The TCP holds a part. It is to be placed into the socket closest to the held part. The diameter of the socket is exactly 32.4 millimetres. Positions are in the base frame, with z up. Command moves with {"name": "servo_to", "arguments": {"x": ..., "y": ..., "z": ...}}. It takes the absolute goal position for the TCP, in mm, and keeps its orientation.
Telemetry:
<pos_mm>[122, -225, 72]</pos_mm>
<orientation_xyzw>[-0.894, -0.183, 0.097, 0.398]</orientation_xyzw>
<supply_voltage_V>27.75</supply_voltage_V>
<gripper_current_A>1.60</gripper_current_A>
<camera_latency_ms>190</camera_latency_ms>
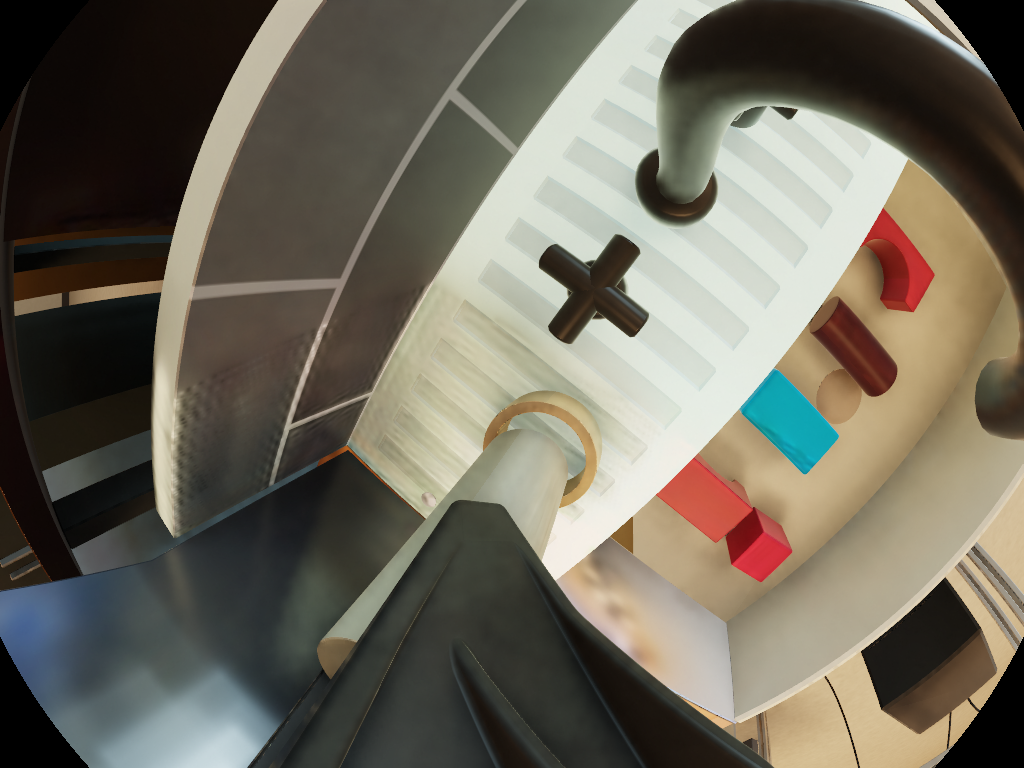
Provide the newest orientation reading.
[-0.894, -0.183, 0.097, 0.398]
